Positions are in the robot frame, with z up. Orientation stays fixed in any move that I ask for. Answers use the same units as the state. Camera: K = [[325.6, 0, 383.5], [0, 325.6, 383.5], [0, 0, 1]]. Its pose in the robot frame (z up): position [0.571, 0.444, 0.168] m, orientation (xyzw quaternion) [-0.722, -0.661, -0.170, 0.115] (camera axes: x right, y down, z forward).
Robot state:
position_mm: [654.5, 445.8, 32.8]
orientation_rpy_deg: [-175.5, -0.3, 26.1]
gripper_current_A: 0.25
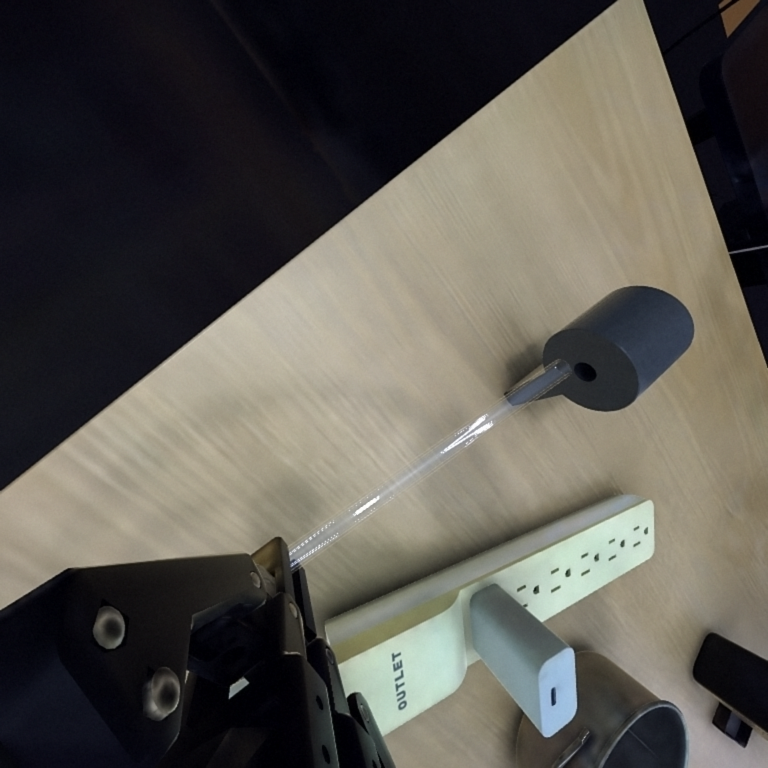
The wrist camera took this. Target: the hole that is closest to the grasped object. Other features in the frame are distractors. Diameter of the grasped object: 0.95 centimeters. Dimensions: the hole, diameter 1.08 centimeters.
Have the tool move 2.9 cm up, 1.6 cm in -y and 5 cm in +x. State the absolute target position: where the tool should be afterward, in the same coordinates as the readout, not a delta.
[704.5, 429.8, 61.8]

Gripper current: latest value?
0.25 A

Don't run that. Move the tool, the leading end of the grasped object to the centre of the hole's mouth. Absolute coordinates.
[657.3, 452.7, 39.0]
